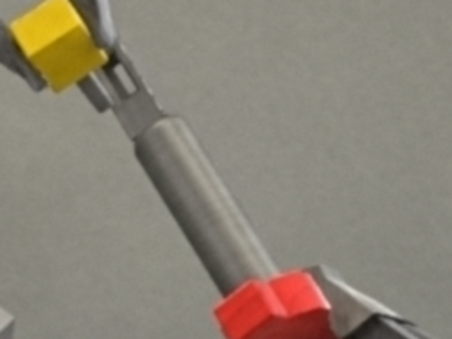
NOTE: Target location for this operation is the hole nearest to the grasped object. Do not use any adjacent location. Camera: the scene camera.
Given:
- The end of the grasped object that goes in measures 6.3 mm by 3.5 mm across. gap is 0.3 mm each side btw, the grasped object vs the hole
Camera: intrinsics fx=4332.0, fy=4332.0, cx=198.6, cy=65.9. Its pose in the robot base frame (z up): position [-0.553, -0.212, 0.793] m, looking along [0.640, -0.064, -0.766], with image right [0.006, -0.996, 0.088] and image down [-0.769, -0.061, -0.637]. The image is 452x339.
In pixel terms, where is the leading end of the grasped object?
(102, 102)
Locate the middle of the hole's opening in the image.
(115, 75)
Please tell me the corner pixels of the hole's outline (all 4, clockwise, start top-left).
(94, 62), (111, 49), (136, 88), (119, 102)
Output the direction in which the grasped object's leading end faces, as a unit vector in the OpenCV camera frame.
[0.20, 0.31, 0.93]
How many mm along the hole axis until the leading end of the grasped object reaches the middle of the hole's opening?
16.1 mm
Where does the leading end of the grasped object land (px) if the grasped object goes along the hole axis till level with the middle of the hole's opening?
(138, 113)
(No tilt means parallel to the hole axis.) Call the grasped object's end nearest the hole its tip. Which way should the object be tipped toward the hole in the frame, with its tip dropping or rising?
rising
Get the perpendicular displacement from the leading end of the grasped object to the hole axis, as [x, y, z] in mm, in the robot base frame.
[7.9, 4.8, 1.9]
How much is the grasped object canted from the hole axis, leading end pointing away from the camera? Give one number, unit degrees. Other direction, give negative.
9
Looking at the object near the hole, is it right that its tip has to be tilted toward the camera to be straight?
Yes
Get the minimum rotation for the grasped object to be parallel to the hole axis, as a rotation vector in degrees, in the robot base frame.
[-13, -9, -2]
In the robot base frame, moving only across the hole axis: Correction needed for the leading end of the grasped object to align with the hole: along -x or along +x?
+x
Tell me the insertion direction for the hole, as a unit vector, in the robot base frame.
[0.47, -0.48, -0.74]
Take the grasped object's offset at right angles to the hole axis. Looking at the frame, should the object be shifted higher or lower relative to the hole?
Higher
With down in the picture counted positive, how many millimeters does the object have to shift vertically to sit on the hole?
-5.8 mm
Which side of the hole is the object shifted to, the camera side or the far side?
The camera side, 7.4 mm.
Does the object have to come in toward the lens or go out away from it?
out
